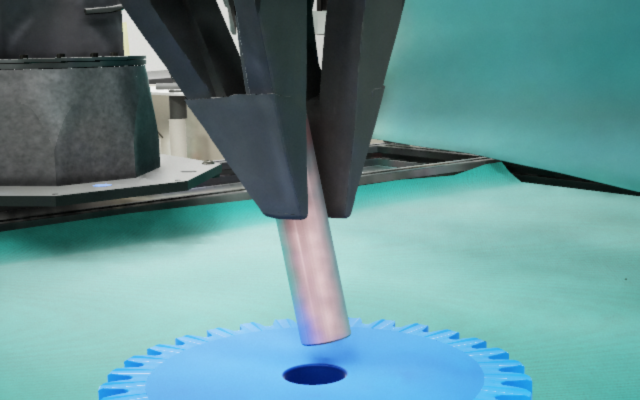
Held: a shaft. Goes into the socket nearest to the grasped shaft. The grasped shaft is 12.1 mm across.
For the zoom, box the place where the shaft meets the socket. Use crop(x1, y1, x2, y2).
crop(220, 110, 510, 400)
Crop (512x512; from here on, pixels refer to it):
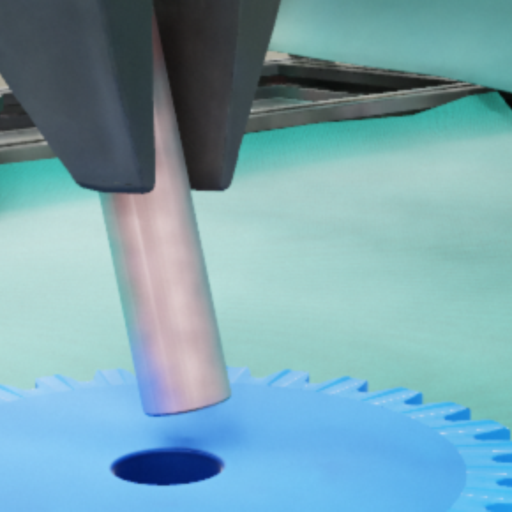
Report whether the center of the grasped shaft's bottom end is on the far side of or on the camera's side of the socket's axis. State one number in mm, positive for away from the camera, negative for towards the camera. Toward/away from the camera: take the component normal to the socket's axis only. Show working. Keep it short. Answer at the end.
Leading end at [188, 405], socket at [167, 465]
Gap along the axis ≈ 5.7 mm
Pushed straight in, it lands at [189, 446]
Its miss has a component of 18.4 px away from the camera
Scale that way ≈ 2.46 px/mm
Offset = 18.4 / 2.46 = 7.5 mm
Final answer: 7.5
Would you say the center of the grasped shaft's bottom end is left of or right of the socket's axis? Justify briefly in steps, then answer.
Leading end at [188, 405], socket at [167, 465]
Gap along the axis ≈ 5.7 mm
Pushed straight in, it lands at [189, 446]
Its miss has a component of 22.2 px right
Scale that way ≈ 7.59 px/mm
Offset = 22.2 / 7.59 = 2.9 mm
Final answer: Right
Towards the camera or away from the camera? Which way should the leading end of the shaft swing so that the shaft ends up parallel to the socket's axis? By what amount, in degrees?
8 deg away
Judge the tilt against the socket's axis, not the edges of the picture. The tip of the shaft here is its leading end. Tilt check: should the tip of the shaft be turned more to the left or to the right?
left
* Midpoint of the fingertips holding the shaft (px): [134, 152]
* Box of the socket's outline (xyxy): [114, 448, 221, 483]
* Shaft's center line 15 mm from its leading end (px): [165, 295]
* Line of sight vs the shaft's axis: 81 deg
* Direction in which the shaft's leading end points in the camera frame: [0.20, 0.98, 0.03]
